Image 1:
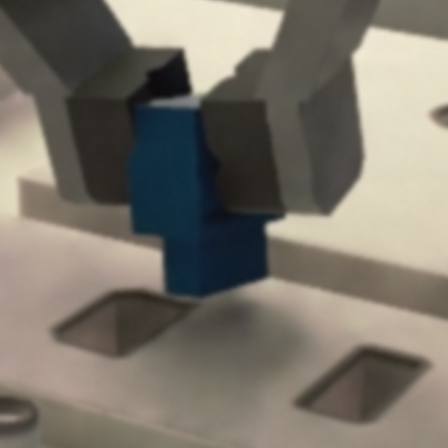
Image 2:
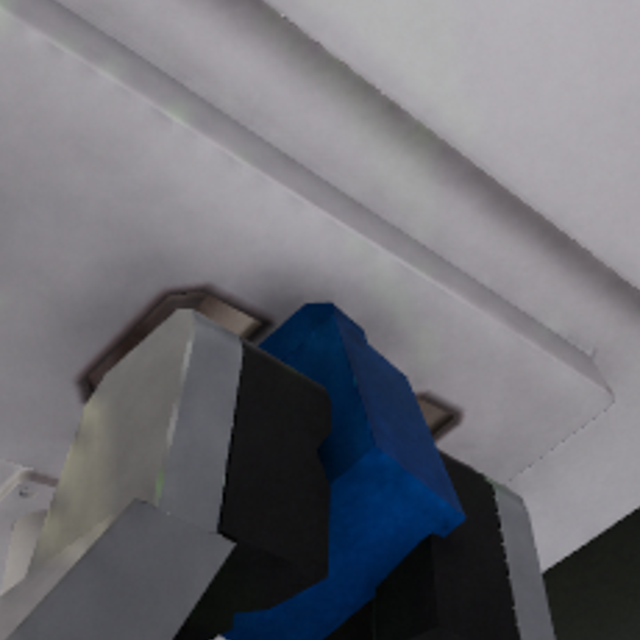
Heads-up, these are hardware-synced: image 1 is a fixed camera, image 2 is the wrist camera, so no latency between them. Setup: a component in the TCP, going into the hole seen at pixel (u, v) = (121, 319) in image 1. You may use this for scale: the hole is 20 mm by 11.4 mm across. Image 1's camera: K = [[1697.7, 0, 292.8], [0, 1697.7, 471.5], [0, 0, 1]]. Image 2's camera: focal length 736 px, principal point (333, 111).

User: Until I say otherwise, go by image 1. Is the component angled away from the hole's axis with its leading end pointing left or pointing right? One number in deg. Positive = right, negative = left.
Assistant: 4
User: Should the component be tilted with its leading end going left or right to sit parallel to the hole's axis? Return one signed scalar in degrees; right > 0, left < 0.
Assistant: -4
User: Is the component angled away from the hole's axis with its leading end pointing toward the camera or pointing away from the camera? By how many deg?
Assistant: 12 degrees toward
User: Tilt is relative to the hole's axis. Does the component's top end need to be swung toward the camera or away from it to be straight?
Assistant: The top end needs to be swung toward the camera.
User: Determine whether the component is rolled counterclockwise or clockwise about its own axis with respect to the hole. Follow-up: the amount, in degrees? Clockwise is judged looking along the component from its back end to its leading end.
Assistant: 7 degrees clockwise
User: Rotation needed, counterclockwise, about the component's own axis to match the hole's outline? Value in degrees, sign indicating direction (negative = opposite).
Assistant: 7
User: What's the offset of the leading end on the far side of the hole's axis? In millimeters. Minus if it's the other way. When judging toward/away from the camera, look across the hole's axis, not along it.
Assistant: 4.1
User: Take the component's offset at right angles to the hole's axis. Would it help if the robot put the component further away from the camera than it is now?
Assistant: No
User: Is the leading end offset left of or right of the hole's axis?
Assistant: right
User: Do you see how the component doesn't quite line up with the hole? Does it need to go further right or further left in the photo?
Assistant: It needs to go further left.
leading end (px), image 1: (213, 285)
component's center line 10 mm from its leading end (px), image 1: (210, 215)
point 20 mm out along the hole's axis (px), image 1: (121, 182)
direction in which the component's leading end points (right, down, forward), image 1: [0.03, 0.95, 0.30]
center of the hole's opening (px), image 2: (168, 357)
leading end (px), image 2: (287, 358)
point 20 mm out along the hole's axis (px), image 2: (171, 530)
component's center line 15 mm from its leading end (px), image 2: (308, 460)
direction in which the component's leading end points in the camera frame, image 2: [-0.19, -0.33, 0.93]
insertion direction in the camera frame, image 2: [-0.20, -0.52, 0.83]
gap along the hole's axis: 3.6 mm
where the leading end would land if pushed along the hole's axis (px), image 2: (283, 333)
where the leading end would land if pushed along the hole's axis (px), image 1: (212, 309)
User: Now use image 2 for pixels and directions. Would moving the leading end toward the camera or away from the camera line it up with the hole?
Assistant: away
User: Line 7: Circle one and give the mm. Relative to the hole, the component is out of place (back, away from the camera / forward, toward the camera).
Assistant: Forward, toward the camera, 1.0 mm
